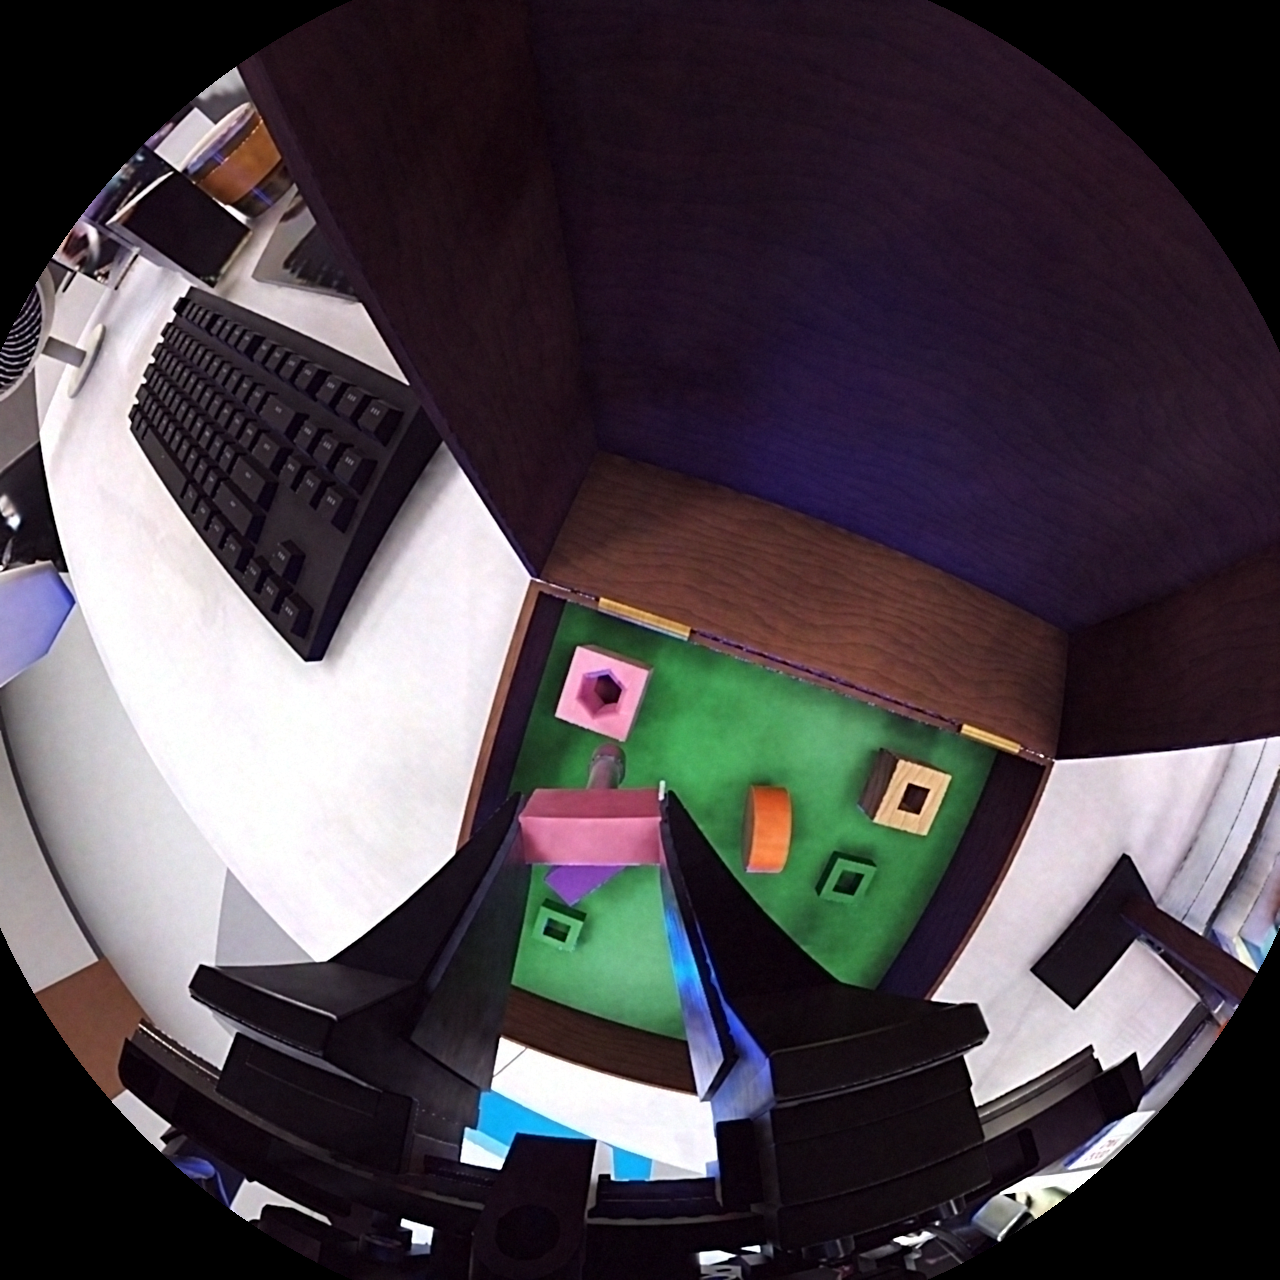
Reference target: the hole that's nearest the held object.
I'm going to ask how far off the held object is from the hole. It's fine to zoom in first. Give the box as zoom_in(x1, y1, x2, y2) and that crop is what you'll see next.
zoom_in(480, 620, 730, 870)
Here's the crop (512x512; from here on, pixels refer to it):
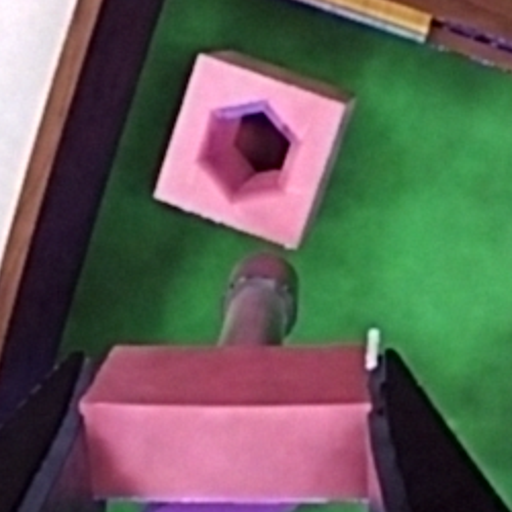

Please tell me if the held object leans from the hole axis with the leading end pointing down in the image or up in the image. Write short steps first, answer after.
Leading end at x=264, y=285
50 mm back along its center line: x=236, y=409
If it were straight, that would be at x=190, y=395
The difference has a component of 12.1 px down in the image
At about 8.02 px/mm, that's 12.1 / 8.02 = 1.5 mm
Its rear end leans asin(1.5 / 50) = 2° that way, so its leading end points up in the image
Answer: Up

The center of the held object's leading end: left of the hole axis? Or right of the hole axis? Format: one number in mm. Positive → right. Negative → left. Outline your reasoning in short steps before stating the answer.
Leading end at x=264, y=285, hole at x=247, y=152
Gap along the axis ≈ 7.4 mm
Pushed straight in, it lands at x=272, y=274
Its miss has a component of 23.6 px right
Scale that way ≈ 5.88 px/mm
Offset = 23.6 / 5.88 = 4.0 mm
Answer: 4.0

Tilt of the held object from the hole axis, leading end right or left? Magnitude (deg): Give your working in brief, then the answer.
Leading end at x=264, y=285
50 mm back along its center line: x=236, y=409
If it were straight, that would be at x=190, y=395
The difference has a component of 45.0 px right
At about 8.61 px/mm, that's 45.0 / 8.61 = 5.2 mm
Its rear end leans asin(5.2 / 50) = 6° that way, so its leading end points left
Answer: 6 degrees left

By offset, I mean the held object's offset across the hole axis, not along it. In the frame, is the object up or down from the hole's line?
It's down from the line in the frame.

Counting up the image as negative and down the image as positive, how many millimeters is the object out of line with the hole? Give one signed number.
+20.7 mm
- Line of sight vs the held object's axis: 17 degrees
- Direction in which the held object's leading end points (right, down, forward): [0.00, -0.05, 1.00]
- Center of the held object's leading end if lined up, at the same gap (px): x=238, y=158
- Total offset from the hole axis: 21.1 mm
